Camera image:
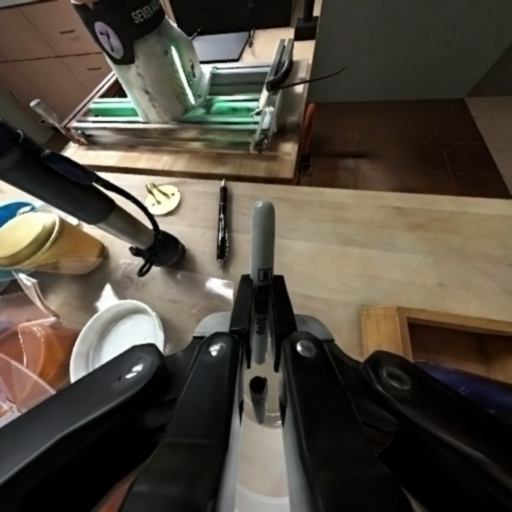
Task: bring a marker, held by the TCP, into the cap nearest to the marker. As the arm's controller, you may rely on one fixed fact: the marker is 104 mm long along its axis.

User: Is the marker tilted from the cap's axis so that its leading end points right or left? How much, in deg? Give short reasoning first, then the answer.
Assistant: Leading end at (259, 364)
50 mm back along its center line: (261, 304)
If it were straight, that would be at (254, 305)
The difference has a component of 7.0 px right
At about 1.82 px/mm, that's 7.0 / 1.82 = 3.8 mm
Its tail end leans asin(3.8 / 50) = 4° that way, so its leading end points left
Final answer: 4 degrees left
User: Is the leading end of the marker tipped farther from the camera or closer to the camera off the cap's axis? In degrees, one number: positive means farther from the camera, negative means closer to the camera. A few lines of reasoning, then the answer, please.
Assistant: If it were straight, the marker would be seen about 32° from end-on
It's seen about 33° from end-on
Its tail end leans 33 - 32 = 1° farther from the camera, so its leading end points closer to the camera
Final answer: -1
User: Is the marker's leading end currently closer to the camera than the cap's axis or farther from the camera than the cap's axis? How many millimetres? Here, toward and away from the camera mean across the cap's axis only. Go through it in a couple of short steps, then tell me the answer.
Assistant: Leading end at (259, 364), cap at (257, 384)
Gap along the axis ≈ 26.6 mm
Pushed straight in, it lands at (261, 387)
Its miss has a component of 3.7 px closer to the camera
Scale that way ≈ 1.55 px/mm
Offset = 3.7 / 1.55 = 2.4 mm
Final answer: 2.4 mm closer
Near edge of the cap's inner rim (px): (258, 393)
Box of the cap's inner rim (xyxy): [250, 376, 264, 393]
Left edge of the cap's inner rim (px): (250, 385)
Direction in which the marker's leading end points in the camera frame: [-0.01, 0.92, 0.38]
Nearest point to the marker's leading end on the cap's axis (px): (254, 361)
